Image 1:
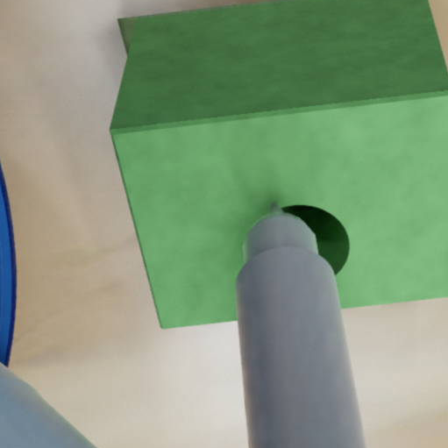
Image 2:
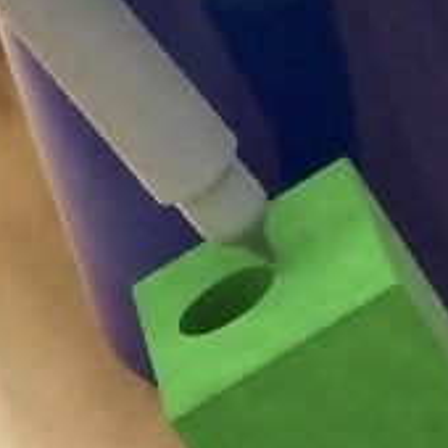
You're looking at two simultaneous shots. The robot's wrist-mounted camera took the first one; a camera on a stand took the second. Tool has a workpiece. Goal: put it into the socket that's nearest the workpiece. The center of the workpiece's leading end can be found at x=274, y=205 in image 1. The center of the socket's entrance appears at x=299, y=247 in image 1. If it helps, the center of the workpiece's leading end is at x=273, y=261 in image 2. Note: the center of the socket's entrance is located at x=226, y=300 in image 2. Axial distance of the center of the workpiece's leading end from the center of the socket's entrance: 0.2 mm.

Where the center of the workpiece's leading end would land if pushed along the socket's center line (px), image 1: x=274, y=204
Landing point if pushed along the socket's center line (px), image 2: x=274, y=262
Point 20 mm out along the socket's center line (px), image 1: x=302, y=348
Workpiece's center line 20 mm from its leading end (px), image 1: x=289, y=315
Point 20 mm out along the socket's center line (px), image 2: x=135, y=162
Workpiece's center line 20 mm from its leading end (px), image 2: x=171, y=137
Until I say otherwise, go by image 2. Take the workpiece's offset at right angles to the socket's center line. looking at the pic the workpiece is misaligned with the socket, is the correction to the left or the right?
to the left
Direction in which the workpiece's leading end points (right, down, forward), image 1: [-0.13, -0.66, 0.74]
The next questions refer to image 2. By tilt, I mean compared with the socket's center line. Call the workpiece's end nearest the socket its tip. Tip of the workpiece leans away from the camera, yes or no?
Yes
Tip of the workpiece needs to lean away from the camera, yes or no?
No
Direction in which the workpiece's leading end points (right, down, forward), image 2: [0.56, 0.72, 0.40]
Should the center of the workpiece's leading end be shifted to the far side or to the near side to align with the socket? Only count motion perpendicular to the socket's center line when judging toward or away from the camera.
Near side
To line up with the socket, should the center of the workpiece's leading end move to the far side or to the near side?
Near side
